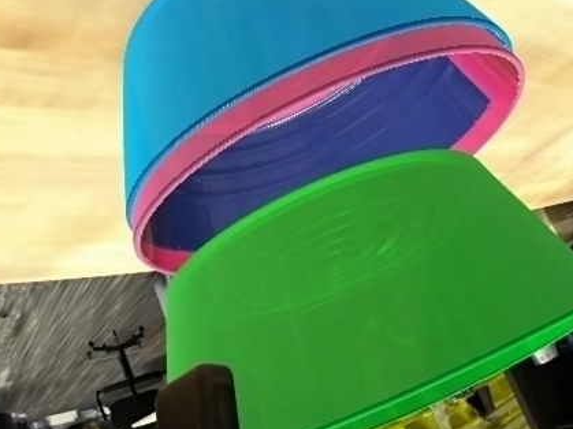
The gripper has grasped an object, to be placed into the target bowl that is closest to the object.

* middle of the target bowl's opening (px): (341, 183)
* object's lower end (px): (331, 244)
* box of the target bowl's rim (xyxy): [141, 53, 521, 273]
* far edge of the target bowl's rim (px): (358, 229)
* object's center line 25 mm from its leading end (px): (366, 326)
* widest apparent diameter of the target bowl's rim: 417 px
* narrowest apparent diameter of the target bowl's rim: 137 px
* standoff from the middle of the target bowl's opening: 14.5 mm
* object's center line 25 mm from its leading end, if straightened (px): (368, 326)
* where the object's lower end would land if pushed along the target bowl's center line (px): (310, 199)
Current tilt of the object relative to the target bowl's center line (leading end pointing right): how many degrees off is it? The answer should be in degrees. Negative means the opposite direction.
1
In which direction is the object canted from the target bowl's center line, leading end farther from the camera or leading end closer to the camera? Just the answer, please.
farther
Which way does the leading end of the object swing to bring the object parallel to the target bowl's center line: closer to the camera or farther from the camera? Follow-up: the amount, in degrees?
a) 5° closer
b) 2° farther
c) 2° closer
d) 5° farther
a
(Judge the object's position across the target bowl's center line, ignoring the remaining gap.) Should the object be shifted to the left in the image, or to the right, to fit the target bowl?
It should be shifted to the right.
